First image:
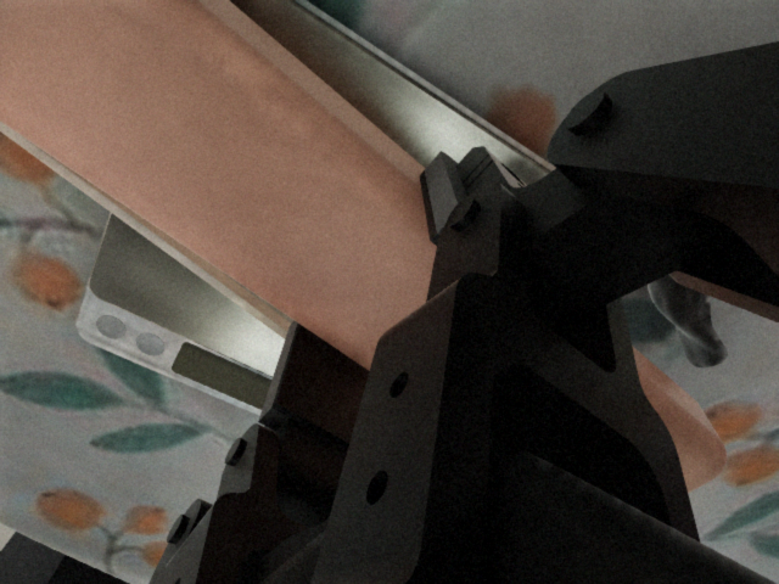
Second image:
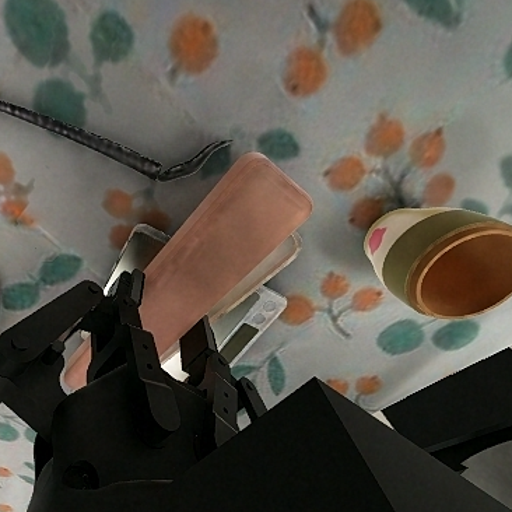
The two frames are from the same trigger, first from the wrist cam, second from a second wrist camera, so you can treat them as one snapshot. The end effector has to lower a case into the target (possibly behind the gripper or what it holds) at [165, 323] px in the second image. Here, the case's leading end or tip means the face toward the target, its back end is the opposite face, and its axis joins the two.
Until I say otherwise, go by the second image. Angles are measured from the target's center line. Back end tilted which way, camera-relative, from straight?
Away from the camera.
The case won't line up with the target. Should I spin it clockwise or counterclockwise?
Spin it 5° clockwise.
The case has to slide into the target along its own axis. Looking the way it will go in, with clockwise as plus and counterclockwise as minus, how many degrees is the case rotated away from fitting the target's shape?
-5°
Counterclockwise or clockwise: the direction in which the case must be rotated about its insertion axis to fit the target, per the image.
clockwise
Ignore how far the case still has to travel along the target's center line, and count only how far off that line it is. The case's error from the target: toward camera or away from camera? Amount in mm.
Toward camera, 26 mm.
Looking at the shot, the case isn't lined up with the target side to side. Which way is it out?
Left
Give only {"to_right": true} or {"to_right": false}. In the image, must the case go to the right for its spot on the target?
{"to_right": true}
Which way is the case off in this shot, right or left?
It's off to the left.
